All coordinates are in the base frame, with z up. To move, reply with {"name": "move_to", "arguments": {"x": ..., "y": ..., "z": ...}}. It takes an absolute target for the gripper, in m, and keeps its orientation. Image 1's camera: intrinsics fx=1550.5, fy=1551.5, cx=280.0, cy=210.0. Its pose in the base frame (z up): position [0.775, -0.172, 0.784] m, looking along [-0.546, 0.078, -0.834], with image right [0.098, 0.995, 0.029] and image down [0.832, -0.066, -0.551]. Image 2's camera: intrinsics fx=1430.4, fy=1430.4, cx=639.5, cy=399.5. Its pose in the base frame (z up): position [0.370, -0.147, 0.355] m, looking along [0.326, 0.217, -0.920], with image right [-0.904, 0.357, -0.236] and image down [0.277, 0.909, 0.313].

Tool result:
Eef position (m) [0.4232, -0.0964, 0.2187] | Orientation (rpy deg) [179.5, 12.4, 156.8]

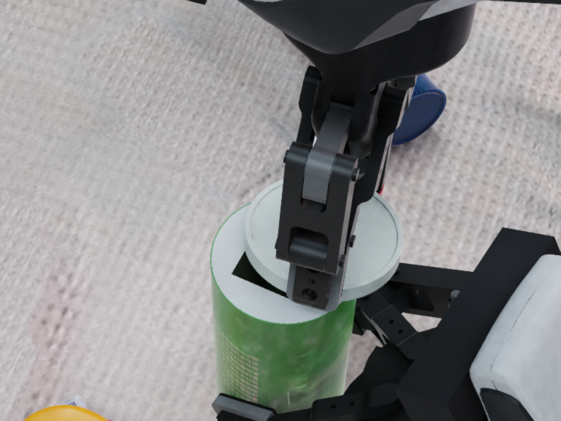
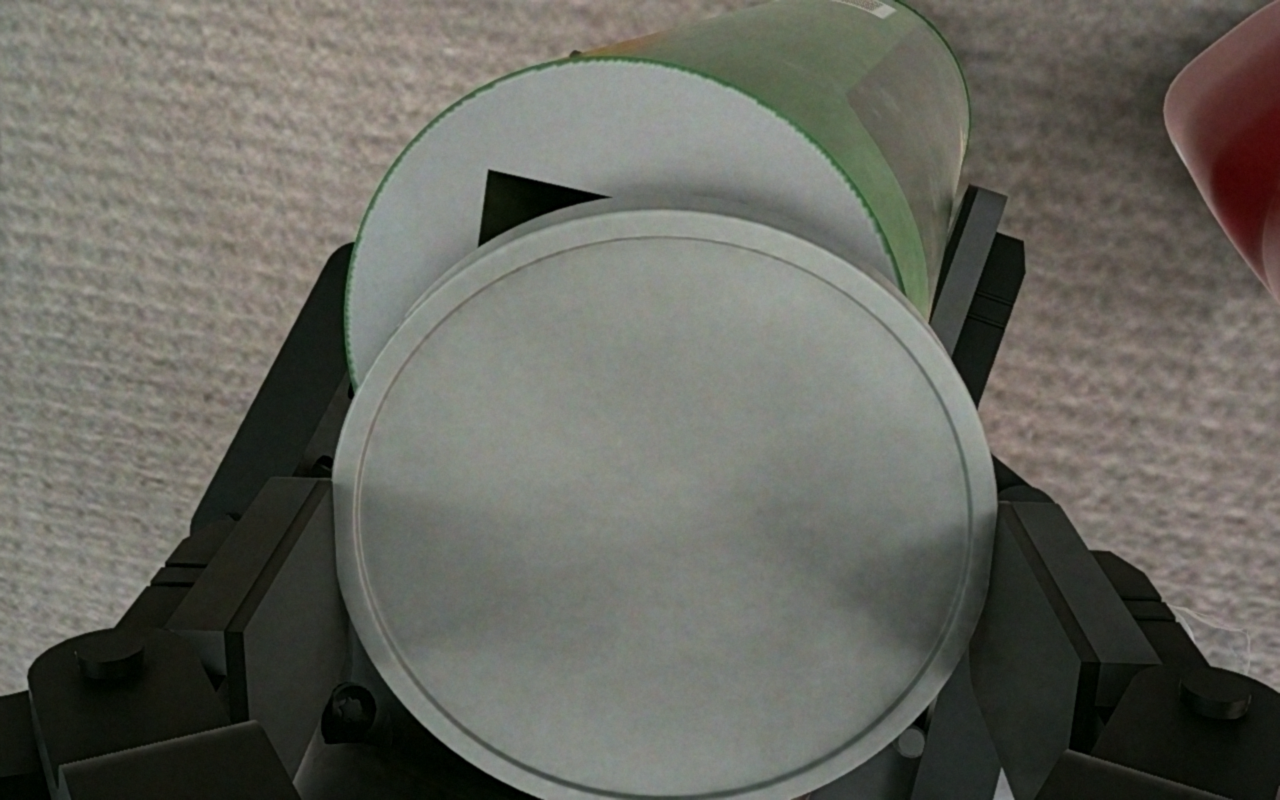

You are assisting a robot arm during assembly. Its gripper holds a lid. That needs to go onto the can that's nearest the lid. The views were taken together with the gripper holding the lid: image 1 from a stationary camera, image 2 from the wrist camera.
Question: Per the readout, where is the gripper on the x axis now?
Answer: 0.4232 m
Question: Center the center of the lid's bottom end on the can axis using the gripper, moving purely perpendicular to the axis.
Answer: {"name": "move_to", "arguments": {"x": 0.4250, "y": -0.1123, "z": 0.2187}}
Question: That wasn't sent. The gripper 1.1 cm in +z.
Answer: {"name": "move_to", "arguments": {"x": 0.4232, "y": -0.0964, "z": 0.2297}}
